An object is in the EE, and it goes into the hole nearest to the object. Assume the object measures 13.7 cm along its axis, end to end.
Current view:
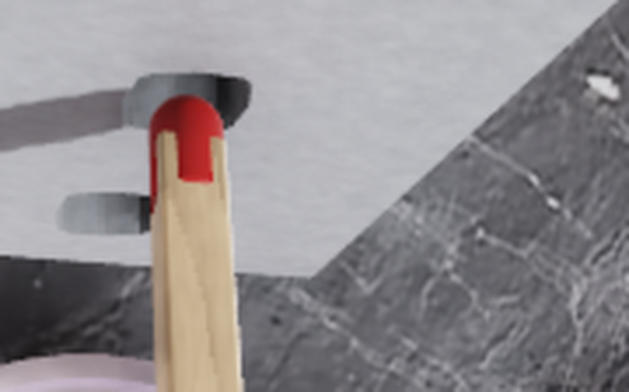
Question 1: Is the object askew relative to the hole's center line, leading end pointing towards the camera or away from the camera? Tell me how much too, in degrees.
25.7° away
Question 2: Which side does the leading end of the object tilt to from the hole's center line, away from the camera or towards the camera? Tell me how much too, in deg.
25.7° away
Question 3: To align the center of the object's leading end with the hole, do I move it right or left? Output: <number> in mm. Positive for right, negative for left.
0
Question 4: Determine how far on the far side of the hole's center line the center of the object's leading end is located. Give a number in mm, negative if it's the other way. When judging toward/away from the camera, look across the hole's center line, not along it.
-2
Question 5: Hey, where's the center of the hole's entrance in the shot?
(186, 103)
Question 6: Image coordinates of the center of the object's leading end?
(184, 109)
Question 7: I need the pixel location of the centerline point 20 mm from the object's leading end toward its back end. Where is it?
(191, 258)
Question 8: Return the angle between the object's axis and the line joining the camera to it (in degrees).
38.6
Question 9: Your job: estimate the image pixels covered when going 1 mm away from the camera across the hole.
4.8
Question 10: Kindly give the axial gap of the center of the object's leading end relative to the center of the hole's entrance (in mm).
2
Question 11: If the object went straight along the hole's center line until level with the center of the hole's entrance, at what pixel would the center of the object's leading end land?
(183, 94)
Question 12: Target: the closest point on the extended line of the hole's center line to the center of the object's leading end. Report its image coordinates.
(187, 118)
